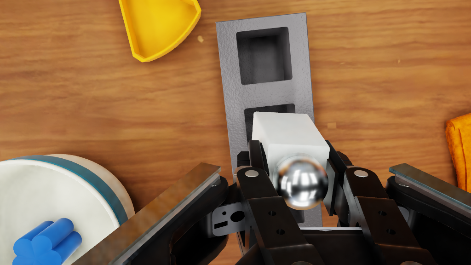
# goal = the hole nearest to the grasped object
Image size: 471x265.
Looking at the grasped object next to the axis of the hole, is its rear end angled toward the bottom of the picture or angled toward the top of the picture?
down

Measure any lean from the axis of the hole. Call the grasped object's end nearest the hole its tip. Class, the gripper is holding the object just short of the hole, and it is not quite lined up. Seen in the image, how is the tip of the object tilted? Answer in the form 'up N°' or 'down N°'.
up 7°

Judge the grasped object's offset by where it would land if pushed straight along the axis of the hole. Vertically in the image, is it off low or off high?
Low

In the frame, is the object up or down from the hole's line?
It's down from the line in the frame.

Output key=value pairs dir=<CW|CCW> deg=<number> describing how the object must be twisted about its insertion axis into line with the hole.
dir=CCW deg=9

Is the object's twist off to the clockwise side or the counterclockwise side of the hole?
clockwise

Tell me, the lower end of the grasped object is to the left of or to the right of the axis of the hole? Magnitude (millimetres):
2.3 mm right

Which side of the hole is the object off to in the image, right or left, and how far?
Right, 2.3 mm
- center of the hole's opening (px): (271, 131)
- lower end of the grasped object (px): (278, 138)
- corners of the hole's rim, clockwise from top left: (243, 108), (294, 103), (298, 153), (249, 158)
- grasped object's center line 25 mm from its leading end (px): (284, 150)
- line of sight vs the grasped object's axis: 18°
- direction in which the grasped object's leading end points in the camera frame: [-0.01, -0.26, 0.97]

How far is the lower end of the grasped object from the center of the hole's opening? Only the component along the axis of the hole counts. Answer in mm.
Can't tell exactly from nearly end-on: roughly 7 to 31 mm. A look from the side would settle it.
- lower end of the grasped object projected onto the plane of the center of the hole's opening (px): (274, 135)
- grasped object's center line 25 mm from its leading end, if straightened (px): (285, 145)
